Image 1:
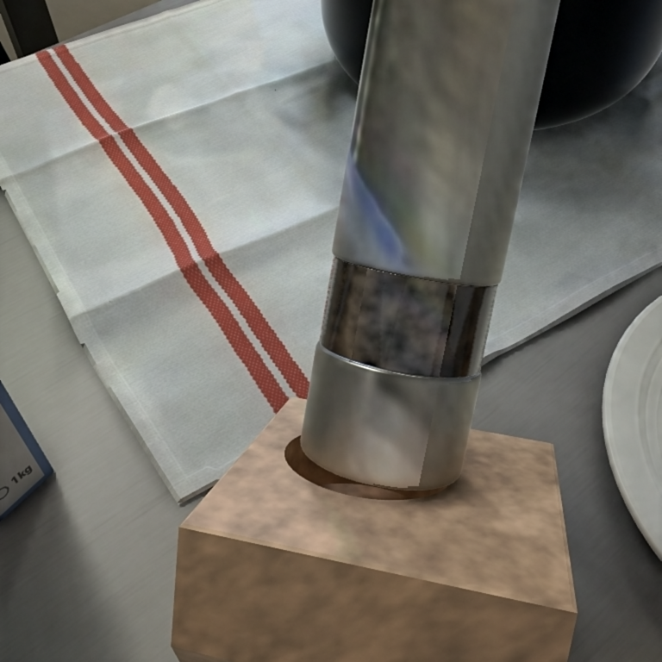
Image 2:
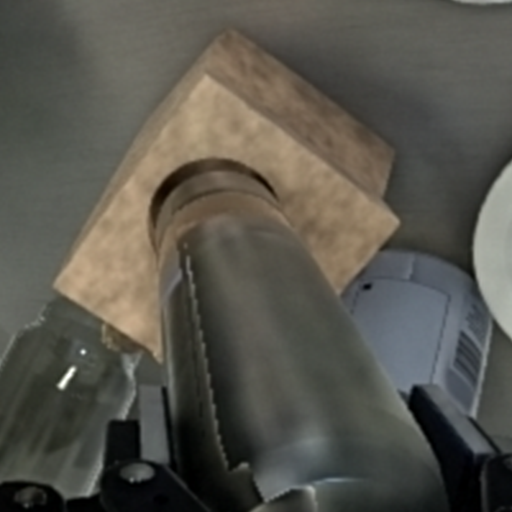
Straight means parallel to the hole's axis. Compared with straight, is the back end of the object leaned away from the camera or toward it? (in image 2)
Toward the camera
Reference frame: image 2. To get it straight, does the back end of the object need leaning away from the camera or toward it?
Away from the camera
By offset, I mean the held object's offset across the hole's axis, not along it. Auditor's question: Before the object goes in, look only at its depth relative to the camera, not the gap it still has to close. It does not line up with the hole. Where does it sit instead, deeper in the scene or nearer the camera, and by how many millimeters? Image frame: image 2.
Deeper in the scene, 3.4 mm
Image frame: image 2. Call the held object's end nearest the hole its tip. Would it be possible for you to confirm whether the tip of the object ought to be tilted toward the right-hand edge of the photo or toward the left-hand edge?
It ought to be tilted toward the right-hand edge.
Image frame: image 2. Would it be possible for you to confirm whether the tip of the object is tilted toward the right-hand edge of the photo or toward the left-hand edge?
It is tilted toward the left-hand edge.
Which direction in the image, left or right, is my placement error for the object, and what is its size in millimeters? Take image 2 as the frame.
Right, 1.9 mm
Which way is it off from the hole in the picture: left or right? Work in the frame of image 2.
Right
